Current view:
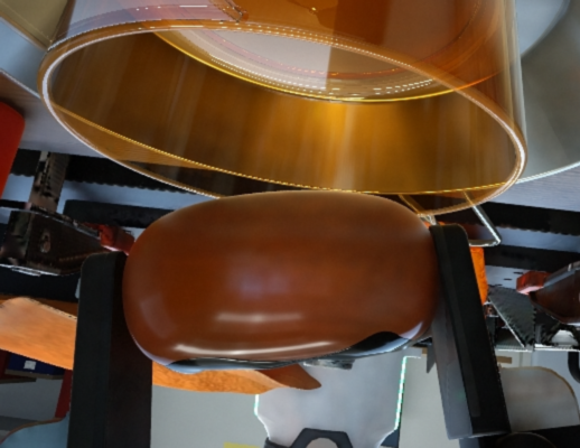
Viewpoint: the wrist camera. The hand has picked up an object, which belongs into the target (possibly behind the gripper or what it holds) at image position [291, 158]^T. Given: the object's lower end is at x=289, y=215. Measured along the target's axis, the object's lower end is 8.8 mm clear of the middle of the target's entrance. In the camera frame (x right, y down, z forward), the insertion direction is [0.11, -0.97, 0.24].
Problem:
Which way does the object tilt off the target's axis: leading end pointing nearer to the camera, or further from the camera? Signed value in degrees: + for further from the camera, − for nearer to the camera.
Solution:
0

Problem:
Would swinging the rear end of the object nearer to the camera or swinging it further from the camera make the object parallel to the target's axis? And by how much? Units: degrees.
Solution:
0 degrees

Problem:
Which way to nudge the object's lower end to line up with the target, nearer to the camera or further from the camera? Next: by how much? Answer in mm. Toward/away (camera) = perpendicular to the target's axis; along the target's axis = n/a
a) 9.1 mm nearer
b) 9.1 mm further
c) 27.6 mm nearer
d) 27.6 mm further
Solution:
a

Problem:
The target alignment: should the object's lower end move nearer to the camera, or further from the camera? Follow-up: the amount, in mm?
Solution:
Nearer, 9.1 mm

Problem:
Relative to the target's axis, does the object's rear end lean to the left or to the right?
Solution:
Right

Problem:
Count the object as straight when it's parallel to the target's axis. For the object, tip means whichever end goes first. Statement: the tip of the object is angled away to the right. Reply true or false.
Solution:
false

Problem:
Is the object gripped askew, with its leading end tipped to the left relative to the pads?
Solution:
No
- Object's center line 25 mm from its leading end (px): x=294, y=341
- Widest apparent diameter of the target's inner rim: 475 px
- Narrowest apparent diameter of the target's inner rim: 168 px
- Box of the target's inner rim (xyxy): [48, 32, 516, 217]
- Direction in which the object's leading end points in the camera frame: [-0.06, -0.98, 0.21]
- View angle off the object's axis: 77 degrees
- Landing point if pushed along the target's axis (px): x=295, y=174
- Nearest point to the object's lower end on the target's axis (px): x=284, y=203
